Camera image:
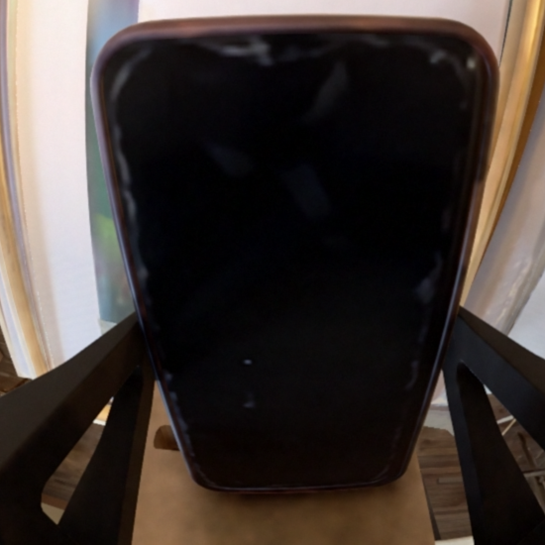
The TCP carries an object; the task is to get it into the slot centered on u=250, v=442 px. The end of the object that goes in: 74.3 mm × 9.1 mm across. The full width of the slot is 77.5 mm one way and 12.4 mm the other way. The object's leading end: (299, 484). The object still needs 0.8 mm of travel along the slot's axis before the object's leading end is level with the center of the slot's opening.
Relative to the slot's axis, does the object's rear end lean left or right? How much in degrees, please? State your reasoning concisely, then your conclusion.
Leading end at (299, 484)
50 mm back along its center line: (299, 408)
If it were straight, that would be at (296, 406)
The difference has a component of 2.2 px right
At about 3.59 px/mm, that's 2.2 / 3.59 = 0.6 mm
Its rear end leans asin(0.6 / 50) = 1° that way, so its leading end points left
So: 1 degree right
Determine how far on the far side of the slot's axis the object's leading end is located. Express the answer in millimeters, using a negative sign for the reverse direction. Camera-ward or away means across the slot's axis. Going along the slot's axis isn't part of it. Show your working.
Leading end at (299, 484), slot at (250, 442)
Gap along the axis ≈ 0.8 mm
Pushed straight in, it lands at (299, 485)
Its miss has a component of 47.7 px closer to the camera
Scale that way ≈ 2.18 px/mm
Offset = 47.7 / 2.18 = 21.9 mm
So: -21.9
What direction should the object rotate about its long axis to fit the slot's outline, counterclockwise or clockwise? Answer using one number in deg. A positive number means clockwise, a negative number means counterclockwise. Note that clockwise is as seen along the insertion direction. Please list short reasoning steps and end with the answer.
Across its leading end, its midline runs from (213, 484) to (385, 477)
Matched to the slot, that would run from (213, 481) to (385, 480)
So it's rolled about 2° counterclockwise
So: 2
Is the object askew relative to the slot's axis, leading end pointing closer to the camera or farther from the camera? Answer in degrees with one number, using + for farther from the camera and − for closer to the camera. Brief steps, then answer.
If it were straight, the object would be seen about 27° from end-on
It's seen about 26° from end-on
Its rear end leans 27 - 26 = 1° closer to the camera, so its leading end points farther from the camera
So: 1
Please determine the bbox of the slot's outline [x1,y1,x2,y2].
[153, 425, 351, 455]
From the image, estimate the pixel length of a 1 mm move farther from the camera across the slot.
2.0
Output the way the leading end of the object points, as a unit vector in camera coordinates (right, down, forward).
[0.01, 0.92, 0.39]
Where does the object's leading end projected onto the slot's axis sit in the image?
(250, 441)
